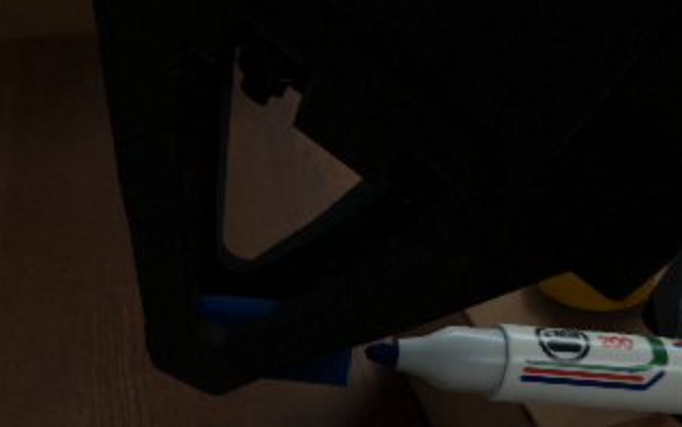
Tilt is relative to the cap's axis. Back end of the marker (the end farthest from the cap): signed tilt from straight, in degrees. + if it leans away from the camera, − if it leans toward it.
13°
